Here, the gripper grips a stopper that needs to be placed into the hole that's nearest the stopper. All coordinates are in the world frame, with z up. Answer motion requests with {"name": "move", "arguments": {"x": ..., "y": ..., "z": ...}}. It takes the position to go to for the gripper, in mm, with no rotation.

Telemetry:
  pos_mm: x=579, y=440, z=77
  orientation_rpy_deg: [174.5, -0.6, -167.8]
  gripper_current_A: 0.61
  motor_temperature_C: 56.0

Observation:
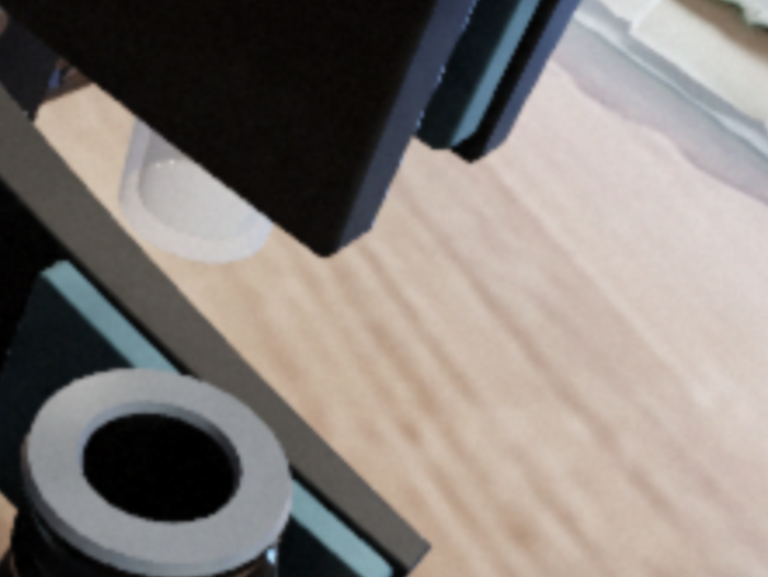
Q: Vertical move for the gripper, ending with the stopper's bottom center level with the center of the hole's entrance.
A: {"name": "move", "arguments": {"x": 579, "y": 440, "z": 59}}
